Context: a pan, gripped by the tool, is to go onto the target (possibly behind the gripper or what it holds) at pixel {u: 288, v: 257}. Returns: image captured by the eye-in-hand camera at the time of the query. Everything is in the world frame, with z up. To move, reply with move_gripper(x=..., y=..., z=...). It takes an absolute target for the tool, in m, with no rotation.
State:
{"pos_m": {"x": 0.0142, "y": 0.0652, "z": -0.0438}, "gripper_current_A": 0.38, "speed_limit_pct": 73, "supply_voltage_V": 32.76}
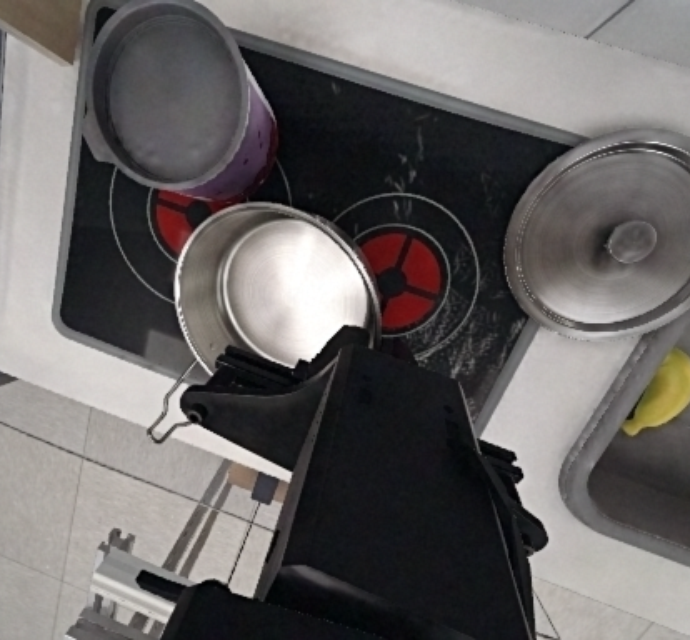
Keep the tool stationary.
move_gripper(x=0.0142, y=0.0652, z=-0.0438)
